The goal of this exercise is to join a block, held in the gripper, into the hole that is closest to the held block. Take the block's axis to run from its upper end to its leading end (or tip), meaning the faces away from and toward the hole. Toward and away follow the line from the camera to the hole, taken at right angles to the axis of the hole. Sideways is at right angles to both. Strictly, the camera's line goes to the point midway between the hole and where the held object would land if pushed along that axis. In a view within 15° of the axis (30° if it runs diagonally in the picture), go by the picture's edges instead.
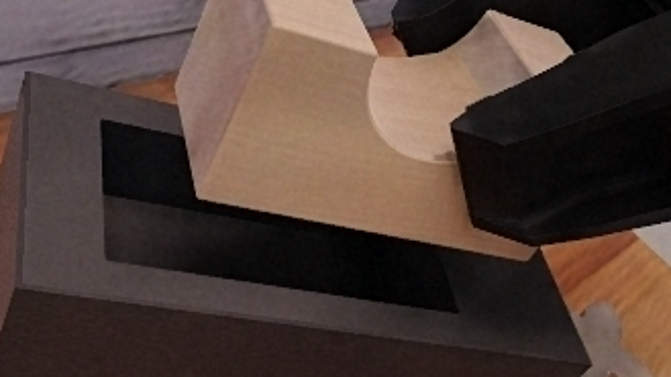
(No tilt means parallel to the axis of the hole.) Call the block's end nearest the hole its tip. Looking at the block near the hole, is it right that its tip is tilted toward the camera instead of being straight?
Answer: Yes

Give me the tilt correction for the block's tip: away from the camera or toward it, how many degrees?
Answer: Away from the camera, 5°

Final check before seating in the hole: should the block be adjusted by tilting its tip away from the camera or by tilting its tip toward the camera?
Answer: It should be adjusted by tilting its tip 5° away from the camera.

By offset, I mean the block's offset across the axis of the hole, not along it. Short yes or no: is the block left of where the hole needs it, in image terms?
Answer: No

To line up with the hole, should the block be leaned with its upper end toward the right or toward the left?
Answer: Its upper end should be leaned toward the right.

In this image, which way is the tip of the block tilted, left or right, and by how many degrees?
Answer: Right, 2 degrees
